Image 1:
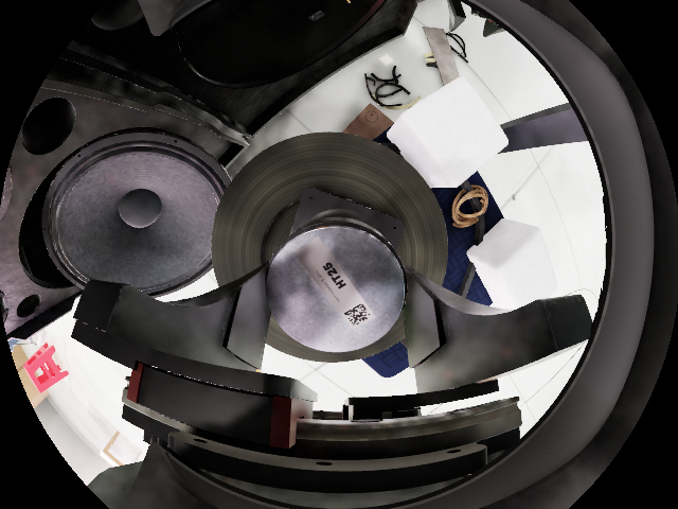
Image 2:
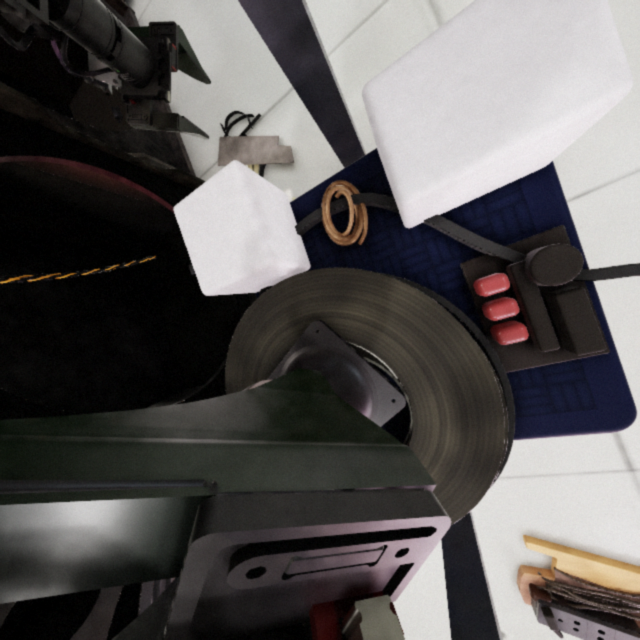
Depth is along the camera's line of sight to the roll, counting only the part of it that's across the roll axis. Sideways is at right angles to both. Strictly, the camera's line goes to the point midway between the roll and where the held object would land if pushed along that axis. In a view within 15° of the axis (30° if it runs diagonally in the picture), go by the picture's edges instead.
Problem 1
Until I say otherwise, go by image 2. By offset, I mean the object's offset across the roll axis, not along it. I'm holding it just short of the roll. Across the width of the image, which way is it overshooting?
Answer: To the left.
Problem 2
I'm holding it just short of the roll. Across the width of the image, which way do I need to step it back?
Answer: To the right.
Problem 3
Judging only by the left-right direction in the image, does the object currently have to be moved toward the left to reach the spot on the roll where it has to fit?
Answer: No
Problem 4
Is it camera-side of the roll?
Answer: Yes.
